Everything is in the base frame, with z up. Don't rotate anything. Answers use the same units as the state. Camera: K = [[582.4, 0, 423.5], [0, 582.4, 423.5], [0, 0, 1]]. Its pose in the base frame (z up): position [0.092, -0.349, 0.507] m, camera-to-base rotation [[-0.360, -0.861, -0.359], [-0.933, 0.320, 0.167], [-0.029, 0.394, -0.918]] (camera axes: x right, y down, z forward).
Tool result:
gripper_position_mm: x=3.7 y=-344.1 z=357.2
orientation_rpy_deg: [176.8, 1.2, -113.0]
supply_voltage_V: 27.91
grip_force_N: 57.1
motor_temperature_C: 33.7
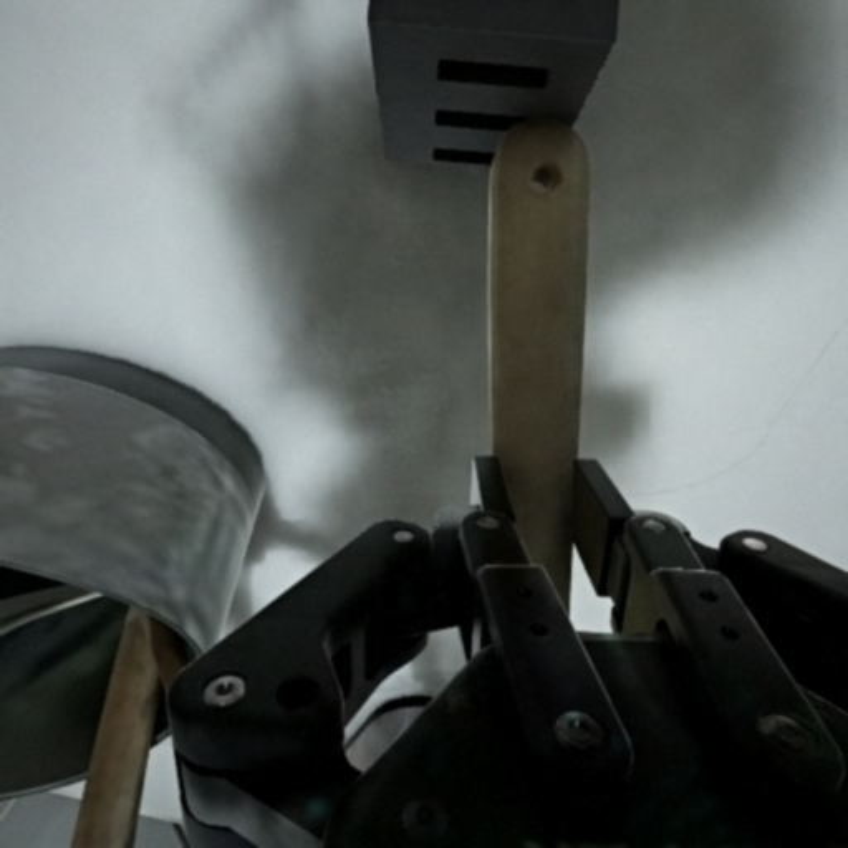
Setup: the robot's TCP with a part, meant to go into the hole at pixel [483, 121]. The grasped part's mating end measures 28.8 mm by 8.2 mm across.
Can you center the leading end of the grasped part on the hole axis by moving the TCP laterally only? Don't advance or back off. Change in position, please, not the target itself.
x=6.2 y=15.8 z=-2.7

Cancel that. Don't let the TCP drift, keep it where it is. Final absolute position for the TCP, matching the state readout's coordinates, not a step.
x=3.7 y=-344.1 z=357.2
